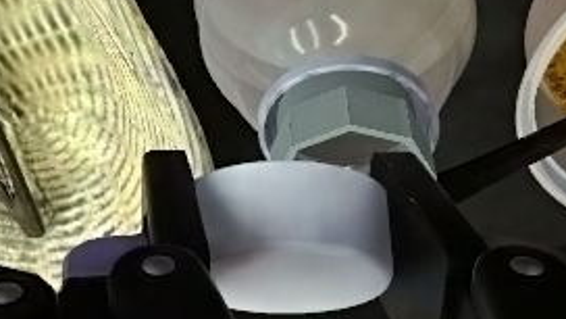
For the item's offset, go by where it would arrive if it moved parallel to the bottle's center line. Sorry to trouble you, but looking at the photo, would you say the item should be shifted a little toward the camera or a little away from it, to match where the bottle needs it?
away
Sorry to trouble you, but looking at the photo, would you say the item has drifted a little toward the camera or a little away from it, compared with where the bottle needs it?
toward
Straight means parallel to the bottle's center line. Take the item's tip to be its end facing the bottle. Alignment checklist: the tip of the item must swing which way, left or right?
left
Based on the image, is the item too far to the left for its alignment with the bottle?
Yes
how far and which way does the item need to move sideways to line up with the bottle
12 mm right
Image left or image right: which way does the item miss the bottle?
Image left
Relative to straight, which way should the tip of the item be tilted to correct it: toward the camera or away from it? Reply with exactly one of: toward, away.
away
